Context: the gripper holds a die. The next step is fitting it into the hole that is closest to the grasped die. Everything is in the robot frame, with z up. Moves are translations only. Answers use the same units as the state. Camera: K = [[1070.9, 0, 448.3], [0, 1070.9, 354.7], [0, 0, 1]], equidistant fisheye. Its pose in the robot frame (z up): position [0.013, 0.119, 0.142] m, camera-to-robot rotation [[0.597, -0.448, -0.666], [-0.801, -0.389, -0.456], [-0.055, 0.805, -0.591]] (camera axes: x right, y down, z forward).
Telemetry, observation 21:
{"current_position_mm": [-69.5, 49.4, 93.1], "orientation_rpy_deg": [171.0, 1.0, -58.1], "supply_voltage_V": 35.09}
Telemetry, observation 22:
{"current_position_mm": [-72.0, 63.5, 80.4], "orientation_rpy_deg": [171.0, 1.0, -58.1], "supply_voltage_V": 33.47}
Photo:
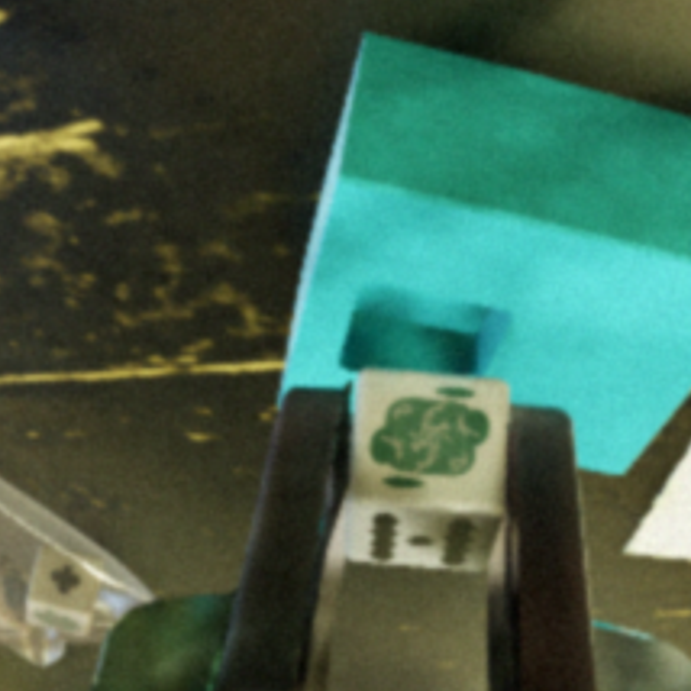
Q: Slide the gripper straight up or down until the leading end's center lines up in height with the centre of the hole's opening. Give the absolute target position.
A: [-72.0, 63.5, 69.3]
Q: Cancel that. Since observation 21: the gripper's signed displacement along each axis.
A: [-2.5, 14.1, -12.7]
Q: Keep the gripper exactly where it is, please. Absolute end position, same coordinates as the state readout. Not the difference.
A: [-72.0, 63.5, 80.4]
